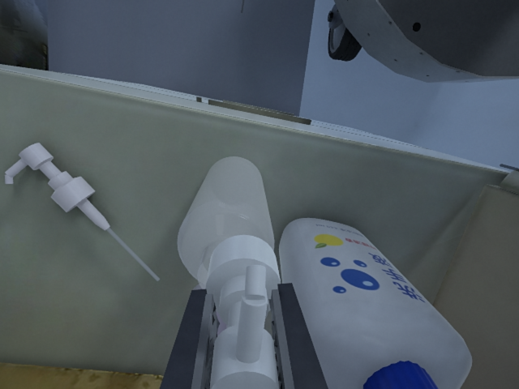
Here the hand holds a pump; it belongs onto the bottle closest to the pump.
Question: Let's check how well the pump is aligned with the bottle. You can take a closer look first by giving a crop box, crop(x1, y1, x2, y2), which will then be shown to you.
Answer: crop(140, 90, 410, 360)
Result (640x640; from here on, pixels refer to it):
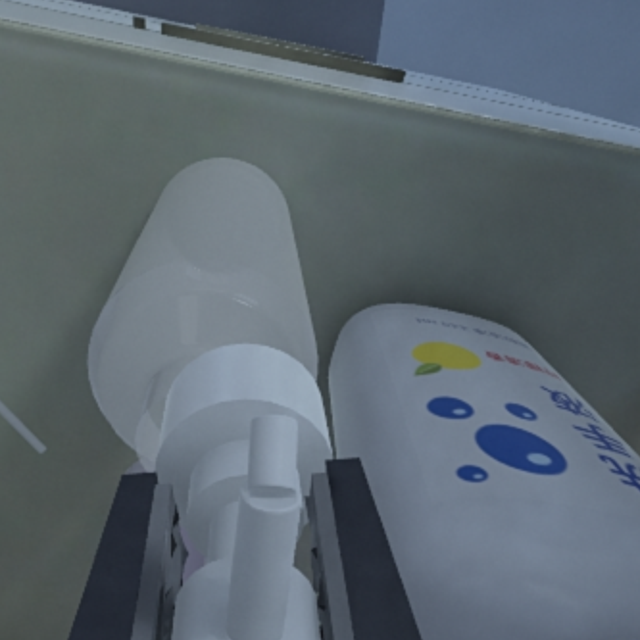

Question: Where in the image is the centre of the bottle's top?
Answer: (199, 400)

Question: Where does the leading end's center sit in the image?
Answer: (244, 411)

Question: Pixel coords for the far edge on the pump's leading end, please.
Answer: (238, 477)

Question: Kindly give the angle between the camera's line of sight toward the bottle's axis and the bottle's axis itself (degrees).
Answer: 30°

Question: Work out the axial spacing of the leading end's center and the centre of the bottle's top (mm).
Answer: 14.7 mm

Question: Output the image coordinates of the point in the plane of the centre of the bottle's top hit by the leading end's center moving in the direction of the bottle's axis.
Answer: (244, 368)

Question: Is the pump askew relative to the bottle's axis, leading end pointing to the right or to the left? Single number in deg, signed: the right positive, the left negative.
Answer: -1

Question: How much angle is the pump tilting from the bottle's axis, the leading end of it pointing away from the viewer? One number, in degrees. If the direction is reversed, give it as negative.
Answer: -1

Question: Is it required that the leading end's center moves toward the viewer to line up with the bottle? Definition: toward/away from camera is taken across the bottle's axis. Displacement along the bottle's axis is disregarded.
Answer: No

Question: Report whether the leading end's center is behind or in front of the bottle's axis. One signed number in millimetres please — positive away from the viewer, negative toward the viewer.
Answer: -7.0

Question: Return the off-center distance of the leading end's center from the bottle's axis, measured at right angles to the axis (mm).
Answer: 10.4 mm
